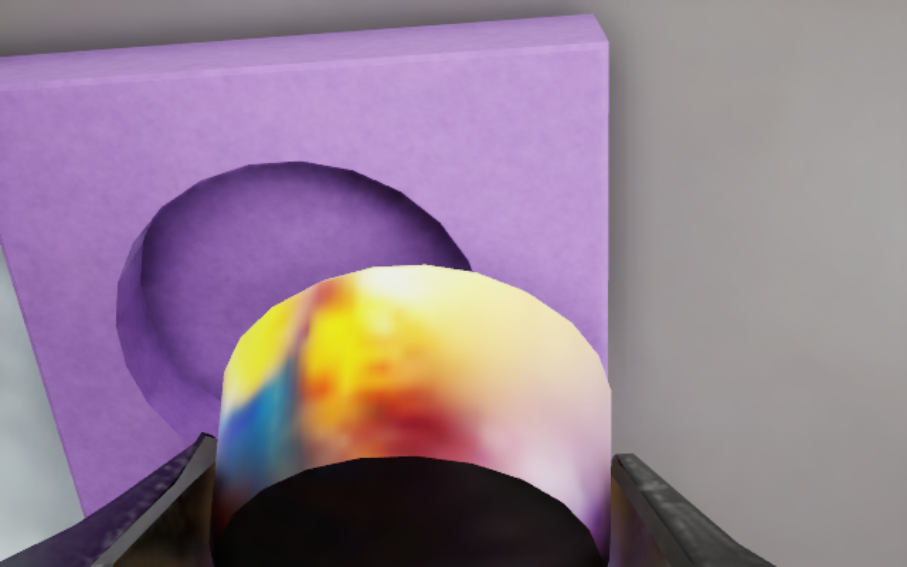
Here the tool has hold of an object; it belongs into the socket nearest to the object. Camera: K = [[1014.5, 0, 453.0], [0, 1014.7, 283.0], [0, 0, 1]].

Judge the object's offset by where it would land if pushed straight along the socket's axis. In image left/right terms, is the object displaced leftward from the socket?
No
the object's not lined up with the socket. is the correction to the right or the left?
to the left
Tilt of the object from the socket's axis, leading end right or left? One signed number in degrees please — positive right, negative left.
-1
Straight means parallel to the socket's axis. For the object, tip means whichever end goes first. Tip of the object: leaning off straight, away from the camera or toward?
Toward
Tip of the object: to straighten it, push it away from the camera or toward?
Away
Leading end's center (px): (417, 400)
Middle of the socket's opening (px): (302, 334)
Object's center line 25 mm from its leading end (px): (410, 545)
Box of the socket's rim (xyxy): [115, 160, 486, 481]
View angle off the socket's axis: 32°
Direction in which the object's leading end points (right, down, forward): [0.01, -0.66, 0.75]
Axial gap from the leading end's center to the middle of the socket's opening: 14.3 mm
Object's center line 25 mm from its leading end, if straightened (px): (412, 514)
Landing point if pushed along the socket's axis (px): (420, 349)
